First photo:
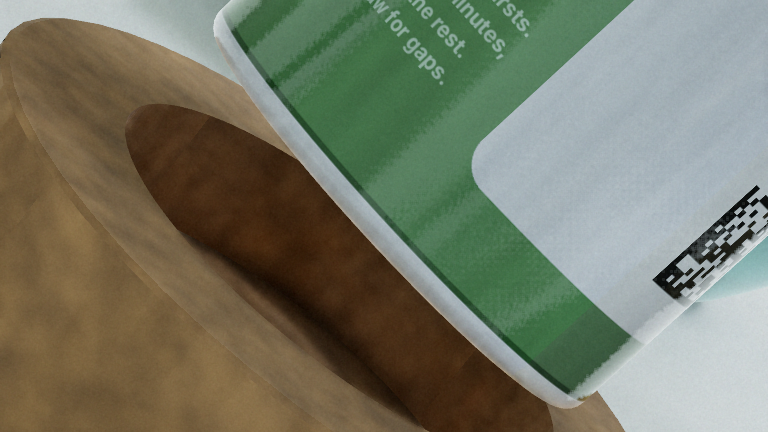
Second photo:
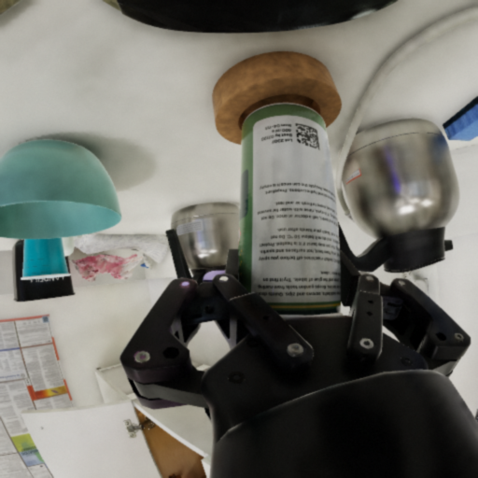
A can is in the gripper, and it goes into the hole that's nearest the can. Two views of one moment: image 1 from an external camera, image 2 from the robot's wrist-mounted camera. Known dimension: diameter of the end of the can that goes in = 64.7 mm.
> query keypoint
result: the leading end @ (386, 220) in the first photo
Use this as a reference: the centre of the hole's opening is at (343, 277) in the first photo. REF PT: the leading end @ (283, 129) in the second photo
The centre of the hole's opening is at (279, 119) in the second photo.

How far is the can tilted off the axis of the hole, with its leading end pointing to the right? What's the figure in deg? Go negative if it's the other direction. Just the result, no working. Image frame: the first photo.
-8

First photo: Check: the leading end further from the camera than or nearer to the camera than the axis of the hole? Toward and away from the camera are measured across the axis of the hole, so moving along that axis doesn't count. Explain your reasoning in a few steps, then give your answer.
The first photo: leading end at (386, 220), hole at (343, 277)
The second photo: leading end at (283, 129), hole at (279, 119)
Let g be the gap along the axis, d the offset away from the first photo's camera, and s the offset to the right in the first photo
s ≈ -0.3 mm
In the first photo it looks 8.7 mm out along the axis: 0.96 g + 0.28 d = 8.7
In the second photo it looks 1.1 mm across the axis (right is positive): -0.99 d + 0.13 s = 1.1
Solving: g = 9.4 mm, d = -1.2 mm
Answer: nearer

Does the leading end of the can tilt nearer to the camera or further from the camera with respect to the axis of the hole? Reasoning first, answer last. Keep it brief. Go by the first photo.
If it were straight, the can would be seen about 75° from end-on
It's seen about 84° from end-on
Its back end leans 84 - 75 = 9° further from the camera, so its leading end points nearer to the camera
Answer: nearer
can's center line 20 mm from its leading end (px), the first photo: (507, 108)
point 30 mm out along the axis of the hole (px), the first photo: (493, 90)
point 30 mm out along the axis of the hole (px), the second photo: (287, 152)
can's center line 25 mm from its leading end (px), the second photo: (285, 155)
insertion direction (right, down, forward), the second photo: [-0.14, -0.99, 0.09]
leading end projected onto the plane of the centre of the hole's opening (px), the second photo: (281, 119)
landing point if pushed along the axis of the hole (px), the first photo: (340, 277)

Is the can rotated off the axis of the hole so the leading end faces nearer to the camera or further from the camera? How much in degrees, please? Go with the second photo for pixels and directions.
10° further
